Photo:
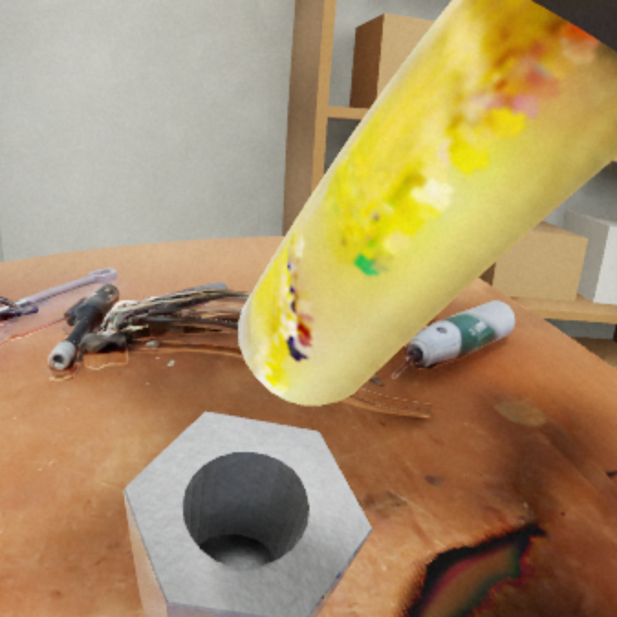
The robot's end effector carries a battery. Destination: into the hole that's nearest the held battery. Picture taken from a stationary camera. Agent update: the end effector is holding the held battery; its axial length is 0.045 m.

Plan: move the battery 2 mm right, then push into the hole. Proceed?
No. That move goes the wrong way. Tilt the battery's back end 14° left and 7° farther from the camera, pivoting on its leading end. Shift the battery 2 mm left. Then guide it straight in.
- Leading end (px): (307, 345)
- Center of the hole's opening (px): (249, 507)
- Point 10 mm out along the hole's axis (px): (258, 469)
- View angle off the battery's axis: 41°
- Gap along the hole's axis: 33 mm
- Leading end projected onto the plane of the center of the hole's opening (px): (260, 513)
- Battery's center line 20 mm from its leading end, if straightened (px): (366, 162)
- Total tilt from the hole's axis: 16°
